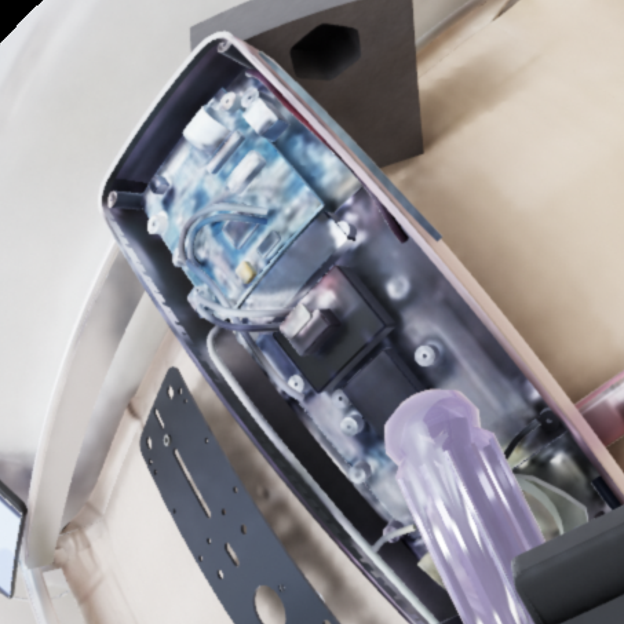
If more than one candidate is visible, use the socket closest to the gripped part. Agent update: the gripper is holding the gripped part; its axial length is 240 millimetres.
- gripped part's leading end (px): (418, 401)
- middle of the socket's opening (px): (326, 53)
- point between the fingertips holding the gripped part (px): (523, 608)
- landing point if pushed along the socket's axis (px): (279, 54)
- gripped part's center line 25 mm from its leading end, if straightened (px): (463, 502)
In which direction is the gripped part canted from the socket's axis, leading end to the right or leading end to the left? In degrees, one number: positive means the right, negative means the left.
-0.7
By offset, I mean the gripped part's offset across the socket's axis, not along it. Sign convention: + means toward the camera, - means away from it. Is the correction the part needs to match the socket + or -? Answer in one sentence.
The correction is -.
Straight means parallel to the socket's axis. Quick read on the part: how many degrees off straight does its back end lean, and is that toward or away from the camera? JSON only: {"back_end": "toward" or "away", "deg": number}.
{"back_end": "toward", "deg": 1.8}
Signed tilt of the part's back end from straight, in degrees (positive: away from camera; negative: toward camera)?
-1.8°
